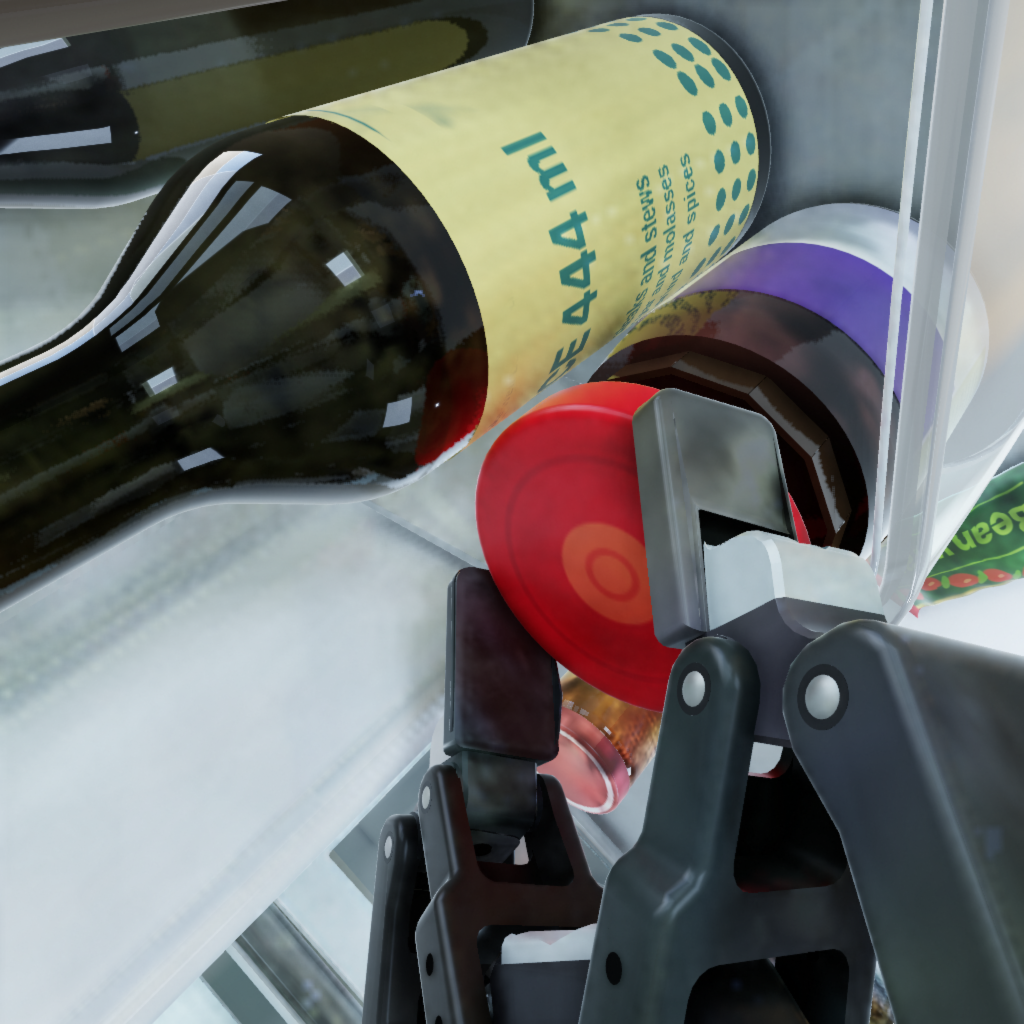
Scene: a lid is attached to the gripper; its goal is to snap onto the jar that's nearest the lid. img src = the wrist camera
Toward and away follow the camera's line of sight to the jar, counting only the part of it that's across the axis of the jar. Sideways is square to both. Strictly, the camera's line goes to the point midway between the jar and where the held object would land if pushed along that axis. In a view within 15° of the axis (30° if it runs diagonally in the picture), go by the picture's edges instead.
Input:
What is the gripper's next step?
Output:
Swing the lid's rear end 4° away from the viewer, pivoting on its leading end. Shift the lid 0.7 mm to the right. Then push it straight on.
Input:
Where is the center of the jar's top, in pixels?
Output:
[686, 504]
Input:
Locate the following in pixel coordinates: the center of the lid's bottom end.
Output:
[642, 543]
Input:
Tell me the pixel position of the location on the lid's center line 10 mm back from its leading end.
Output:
[614, 571]
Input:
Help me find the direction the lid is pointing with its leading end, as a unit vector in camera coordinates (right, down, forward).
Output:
[0.59, -0.48, 0.65]
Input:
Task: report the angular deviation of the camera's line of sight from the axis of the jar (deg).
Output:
44°
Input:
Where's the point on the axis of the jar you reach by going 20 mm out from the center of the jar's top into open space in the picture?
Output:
[631, 559]
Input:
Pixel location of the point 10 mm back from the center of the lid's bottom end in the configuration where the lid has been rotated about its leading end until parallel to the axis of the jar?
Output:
[612, 573]
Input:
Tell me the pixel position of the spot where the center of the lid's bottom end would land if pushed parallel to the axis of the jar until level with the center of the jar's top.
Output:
[683, 501]
